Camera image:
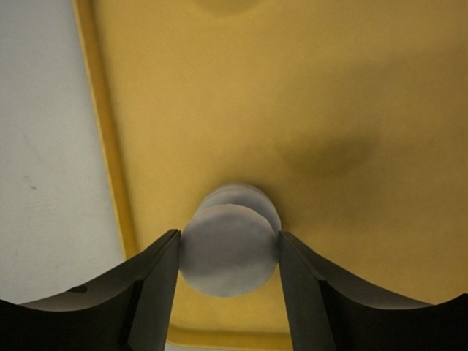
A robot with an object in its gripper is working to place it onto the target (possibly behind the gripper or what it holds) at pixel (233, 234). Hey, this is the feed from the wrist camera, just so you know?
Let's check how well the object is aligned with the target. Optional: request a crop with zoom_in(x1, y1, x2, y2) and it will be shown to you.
zoom_in(150, 140, 340, 330)
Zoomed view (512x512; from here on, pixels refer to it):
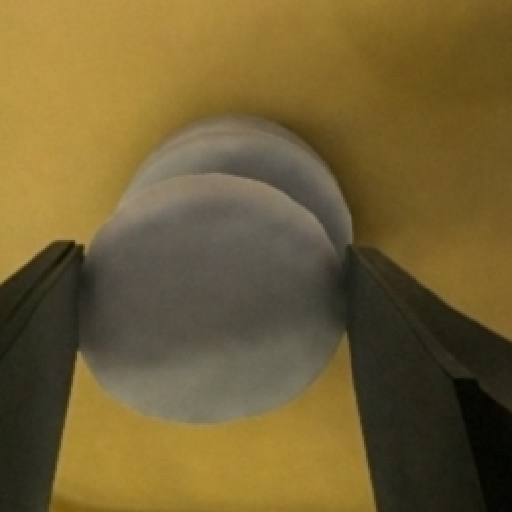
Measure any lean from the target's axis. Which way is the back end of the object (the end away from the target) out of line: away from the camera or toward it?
Away from the camera
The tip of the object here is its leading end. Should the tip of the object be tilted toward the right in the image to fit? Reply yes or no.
yes
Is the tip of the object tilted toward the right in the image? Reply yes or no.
no
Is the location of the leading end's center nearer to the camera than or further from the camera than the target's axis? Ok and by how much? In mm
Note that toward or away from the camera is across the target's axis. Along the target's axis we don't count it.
0 mm
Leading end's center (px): [209, 296]
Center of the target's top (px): [224, 254]
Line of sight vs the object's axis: 36.3°
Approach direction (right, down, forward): [0.15, -0.24, 0.96]
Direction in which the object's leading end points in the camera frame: [-0.06, -0.37, 0.93]
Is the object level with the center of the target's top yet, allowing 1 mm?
No
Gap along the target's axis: 20 mm
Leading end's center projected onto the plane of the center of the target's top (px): [225, 252]
